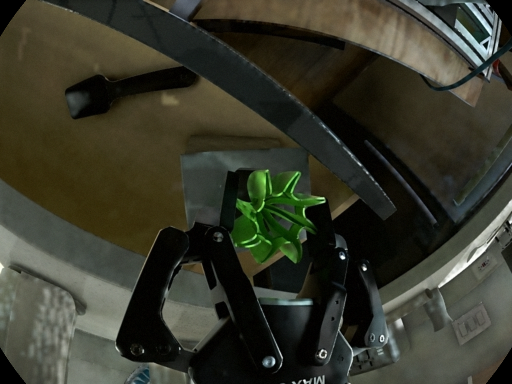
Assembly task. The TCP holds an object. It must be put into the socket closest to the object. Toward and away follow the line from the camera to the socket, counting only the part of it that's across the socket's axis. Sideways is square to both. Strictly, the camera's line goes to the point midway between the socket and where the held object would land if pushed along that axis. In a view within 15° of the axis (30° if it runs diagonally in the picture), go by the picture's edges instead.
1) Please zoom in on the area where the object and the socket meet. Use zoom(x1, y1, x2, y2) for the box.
zoom(180, 150, 300, 270)
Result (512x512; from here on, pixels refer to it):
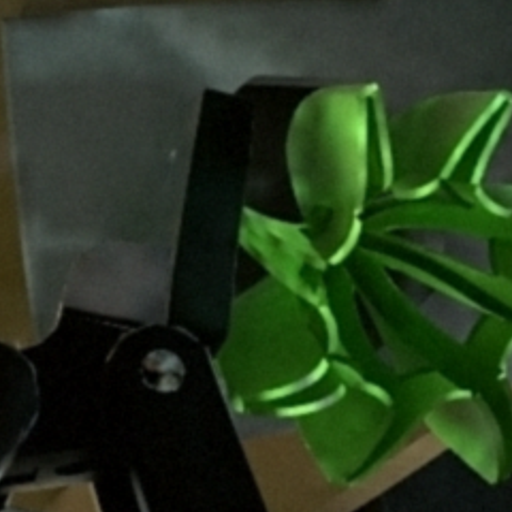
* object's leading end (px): (328, 236)
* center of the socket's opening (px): (309, 226)
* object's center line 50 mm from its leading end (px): (443, 304)
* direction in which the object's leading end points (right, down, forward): [-0.30, -0.12, 0.95]
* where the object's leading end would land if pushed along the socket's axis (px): (320, 233)
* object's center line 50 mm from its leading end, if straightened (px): (448, 280)
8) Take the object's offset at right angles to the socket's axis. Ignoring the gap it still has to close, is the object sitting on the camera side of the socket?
No
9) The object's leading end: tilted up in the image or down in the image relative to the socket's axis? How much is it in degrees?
up, 4°
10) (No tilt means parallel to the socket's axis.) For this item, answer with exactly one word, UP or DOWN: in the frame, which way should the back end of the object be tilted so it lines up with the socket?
UP
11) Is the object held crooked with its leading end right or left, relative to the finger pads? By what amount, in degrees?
left, 3°
